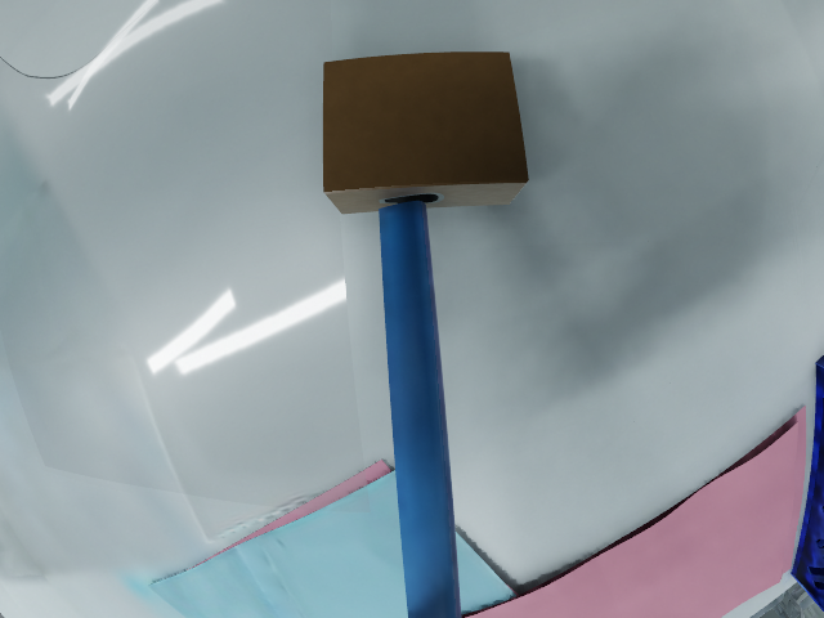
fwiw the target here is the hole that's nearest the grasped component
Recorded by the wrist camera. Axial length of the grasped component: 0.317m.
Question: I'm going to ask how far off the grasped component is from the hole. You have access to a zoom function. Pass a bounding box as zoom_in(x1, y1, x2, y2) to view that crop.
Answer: zoom_in(360, 180, 510, 330)
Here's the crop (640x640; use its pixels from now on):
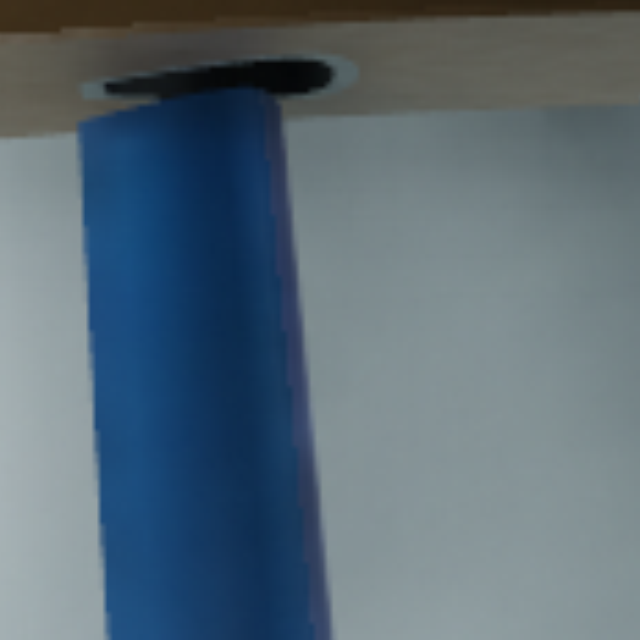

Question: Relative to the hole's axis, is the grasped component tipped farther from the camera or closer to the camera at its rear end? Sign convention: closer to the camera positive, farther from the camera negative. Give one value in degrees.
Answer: 15

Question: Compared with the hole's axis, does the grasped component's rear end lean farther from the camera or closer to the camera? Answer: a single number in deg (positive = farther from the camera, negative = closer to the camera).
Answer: -15

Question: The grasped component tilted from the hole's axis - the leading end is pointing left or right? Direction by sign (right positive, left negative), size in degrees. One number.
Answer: -1

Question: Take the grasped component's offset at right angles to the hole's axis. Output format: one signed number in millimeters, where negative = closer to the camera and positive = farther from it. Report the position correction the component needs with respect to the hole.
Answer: 2

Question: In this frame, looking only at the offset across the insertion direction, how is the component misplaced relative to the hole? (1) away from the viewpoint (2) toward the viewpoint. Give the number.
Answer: 2

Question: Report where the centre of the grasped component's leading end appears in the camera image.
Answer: (181, 122)

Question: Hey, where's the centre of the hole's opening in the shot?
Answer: (219, 82)

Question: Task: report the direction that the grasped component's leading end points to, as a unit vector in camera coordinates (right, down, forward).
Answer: [-0.08, -0.96, 0.27]

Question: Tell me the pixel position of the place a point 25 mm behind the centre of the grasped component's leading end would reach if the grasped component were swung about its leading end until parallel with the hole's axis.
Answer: (203, 509)

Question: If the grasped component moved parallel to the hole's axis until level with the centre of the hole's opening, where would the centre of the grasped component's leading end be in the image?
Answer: (178, 75)

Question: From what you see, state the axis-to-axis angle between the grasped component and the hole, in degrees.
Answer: 15 degrees
